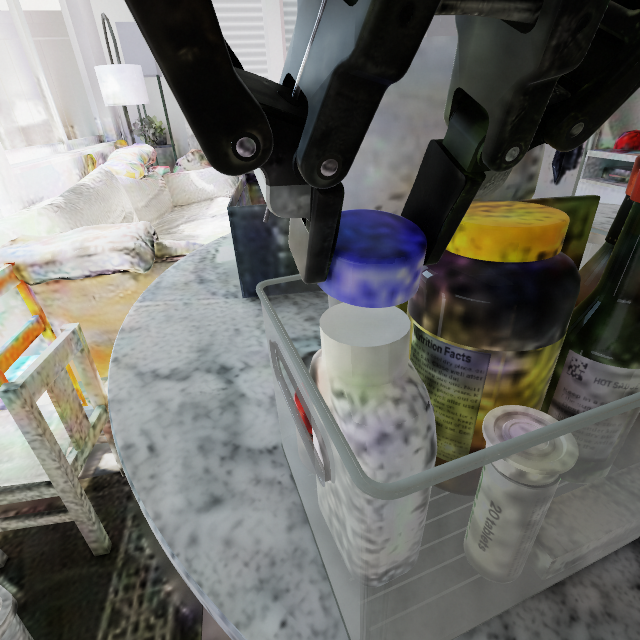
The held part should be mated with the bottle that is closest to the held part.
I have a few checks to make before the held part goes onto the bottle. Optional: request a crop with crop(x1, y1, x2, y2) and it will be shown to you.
crop(270, 230, 440, 400)
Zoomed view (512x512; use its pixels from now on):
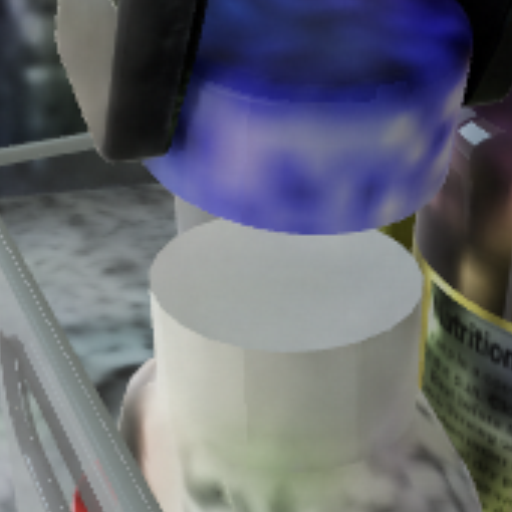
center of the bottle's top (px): (285, 272)
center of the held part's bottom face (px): (288, 138)
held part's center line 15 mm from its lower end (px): (302, 25)
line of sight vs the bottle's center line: 60 degrees
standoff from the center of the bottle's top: 19 mm
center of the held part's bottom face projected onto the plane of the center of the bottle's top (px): (285, 272)
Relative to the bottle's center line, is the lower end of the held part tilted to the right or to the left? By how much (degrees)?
left, 5 degrees
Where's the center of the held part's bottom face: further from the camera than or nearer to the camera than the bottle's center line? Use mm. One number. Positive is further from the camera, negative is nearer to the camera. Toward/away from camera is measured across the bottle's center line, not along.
0
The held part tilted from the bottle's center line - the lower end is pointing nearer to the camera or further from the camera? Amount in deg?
further, 9 degrees
